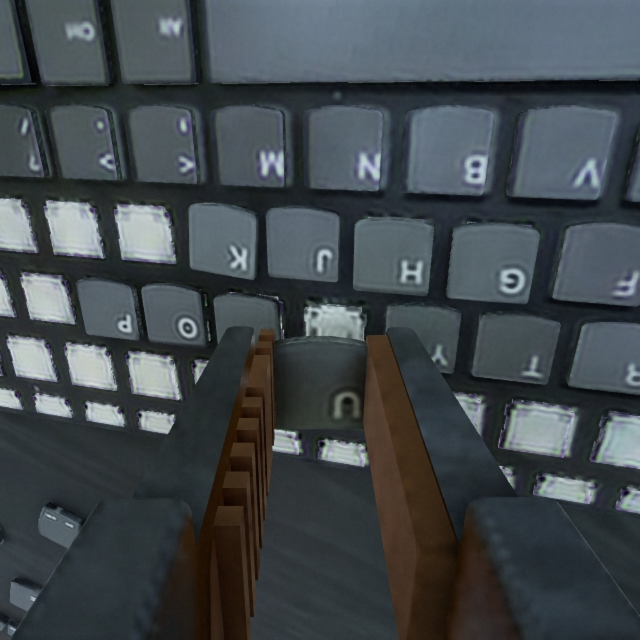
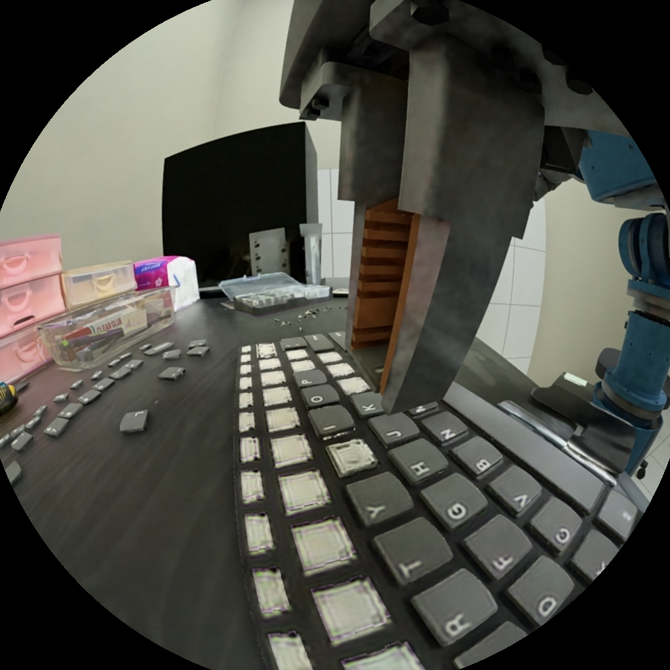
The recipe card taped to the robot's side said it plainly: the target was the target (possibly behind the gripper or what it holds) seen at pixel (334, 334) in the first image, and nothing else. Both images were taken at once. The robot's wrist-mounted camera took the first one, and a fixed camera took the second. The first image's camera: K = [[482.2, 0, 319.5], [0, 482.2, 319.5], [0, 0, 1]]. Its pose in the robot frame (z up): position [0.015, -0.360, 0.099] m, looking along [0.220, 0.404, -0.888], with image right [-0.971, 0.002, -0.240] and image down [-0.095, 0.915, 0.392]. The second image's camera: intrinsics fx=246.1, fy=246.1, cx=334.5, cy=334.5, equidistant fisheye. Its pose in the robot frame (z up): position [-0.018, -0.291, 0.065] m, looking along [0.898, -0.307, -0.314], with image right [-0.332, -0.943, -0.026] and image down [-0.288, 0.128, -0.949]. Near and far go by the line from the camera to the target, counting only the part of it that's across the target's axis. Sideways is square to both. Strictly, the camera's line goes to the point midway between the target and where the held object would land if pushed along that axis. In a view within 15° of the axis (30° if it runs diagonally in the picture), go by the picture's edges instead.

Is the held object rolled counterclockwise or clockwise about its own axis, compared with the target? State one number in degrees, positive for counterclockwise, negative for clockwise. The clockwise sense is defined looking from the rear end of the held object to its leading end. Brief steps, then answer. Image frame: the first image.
Across its leading end, its midline runs from (269, 380) to (369, 381)
Matched to the target, that would run from (269, 381) to (370, 380)
So it's rolled about 1° clockwise
So: -1

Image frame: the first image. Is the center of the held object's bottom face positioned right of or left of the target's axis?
Right

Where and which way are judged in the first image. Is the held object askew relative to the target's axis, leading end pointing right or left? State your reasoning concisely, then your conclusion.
Leading end at (319, 380)
10 mm back along its center line: (320, 420)
If it were straight, that would be at (301, 418)
The difference has a component of 18.0 px right
At about 7.51 px/mm, that's 18.0 / 7.51 = 2.4 mm
Its rear end leans asin(2.4 / 10) = 14° that way, so its leading end points left
So: Left

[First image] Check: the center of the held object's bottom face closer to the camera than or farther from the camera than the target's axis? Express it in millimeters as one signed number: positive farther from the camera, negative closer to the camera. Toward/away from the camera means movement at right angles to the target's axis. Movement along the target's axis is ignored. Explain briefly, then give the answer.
The first image: leading end at (319, 380), target at (334, 334)
The second image: leading end at (388, 367), target at (351, 455)
Let g be the gap along the axis, d the offset away from the first image's camera, and s the offset to the right in the first image
s ≈ 1.3 mm
In the first image it looks 7.3 mm out along the axis: 0.47 g + 0.88 d - 0.01 s = 7.3
In the second image it looks 21.9 mm out along the axis: 0.69 g - 0.72 s = 21.9
Solving: g = 33.1 mm, d = -9.4 mm
So: -9.4
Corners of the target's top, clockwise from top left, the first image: (303, 303), (366, 309), (364, 364), (304, 357)
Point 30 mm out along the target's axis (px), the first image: (296, 409)
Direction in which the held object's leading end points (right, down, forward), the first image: [-0.02, -0.41, 0.91]
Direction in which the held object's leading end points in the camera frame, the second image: [-0.05, 0.84, 0.54]
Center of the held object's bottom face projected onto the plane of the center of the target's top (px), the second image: (380, 457)
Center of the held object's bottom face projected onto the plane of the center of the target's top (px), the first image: (357, 302)

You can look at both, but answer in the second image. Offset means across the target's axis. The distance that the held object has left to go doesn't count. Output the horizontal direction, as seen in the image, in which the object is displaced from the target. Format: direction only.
right

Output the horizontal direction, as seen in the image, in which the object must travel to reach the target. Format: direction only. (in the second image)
left
